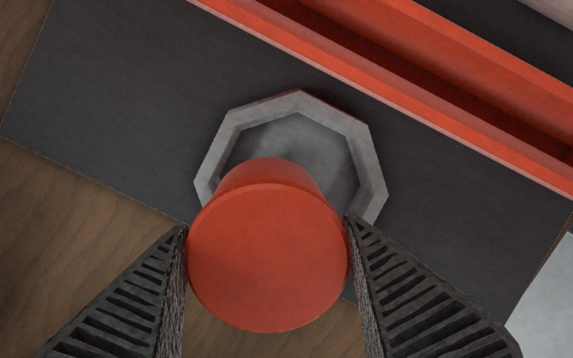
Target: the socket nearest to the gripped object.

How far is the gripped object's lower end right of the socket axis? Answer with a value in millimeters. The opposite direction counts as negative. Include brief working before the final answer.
Leading end at (268, 209), socket at (291, 188)
Gap along the axis ≈ 5.7 mm
Pushed straight in, it lands at (268, 204)
Its miss has a component of 23.2 px left
Scale that way ≈ 3.36 px/mm
Offset = 23.2 / 3.36 = 6.9 mm
Final answer: -6.9
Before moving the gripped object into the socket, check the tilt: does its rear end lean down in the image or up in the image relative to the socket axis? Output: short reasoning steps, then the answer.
Leading end at (268, 209)
30 mm back along its center line: (267, 255)
If it were straight, that would be at (268, 238)
The difference has a component of 17.6 px down in the image
At about 3.94 px/mm, that's 17.6 / 3.94 = 4.5 mm
Its rear end leans asin(4.5 / 30) = 9° that way, so its leading end points up in the image
Final answer: down
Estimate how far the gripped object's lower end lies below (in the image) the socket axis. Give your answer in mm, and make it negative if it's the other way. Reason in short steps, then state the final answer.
Leading end at (268, 209), socket at (291, 188)
Gap along the axis ≈ 5.7 mm
Pushed straight in, it lands at (268, 204)
Its miss has a component of 15.9 px down in the image
Scale that way ≈ 3.28 px/mm
Offset = 15.9 / 3.28 = 4.8 mm
Final answer: 4.8
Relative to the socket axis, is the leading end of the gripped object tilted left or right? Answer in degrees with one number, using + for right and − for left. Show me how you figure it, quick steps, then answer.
Leading end at (268, 209)
30 mm back along its center line: (267, 255)
If it were straight, that would be at (268, 238)
The difference has a component of 1.2 px left
At about 4.1 px/mm, that's 1.2 / 4.1 = 0.3 mm
Its rear end leans asin(0.3 / 30) = 1° that way, so its leading end points right
Final answer: 1
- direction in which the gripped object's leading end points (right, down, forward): [-0.02, -0.34, 0.94]
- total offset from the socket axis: 8.4 mm
